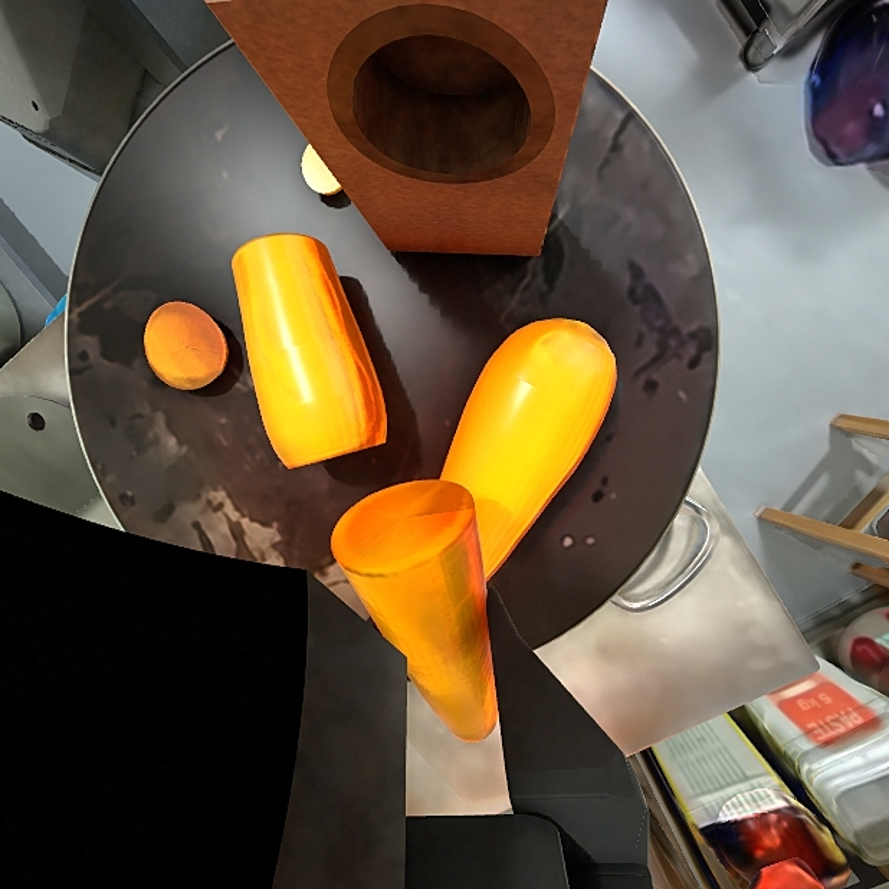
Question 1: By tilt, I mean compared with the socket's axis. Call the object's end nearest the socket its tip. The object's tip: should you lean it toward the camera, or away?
away
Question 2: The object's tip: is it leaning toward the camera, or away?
toward
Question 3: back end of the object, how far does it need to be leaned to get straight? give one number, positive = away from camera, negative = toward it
-16°
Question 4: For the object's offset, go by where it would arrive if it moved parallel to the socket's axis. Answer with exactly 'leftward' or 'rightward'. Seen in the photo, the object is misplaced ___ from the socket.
leftward
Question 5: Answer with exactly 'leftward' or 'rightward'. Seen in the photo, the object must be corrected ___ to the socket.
rightward
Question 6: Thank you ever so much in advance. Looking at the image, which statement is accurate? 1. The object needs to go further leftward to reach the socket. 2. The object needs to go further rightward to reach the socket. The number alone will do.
2
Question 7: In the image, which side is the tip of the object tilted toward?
Left
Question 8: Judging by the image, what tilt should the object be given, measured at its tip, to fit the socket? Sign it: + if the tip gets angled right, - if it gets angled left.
20°
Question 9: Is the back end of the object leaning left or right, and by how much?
Right, 20°
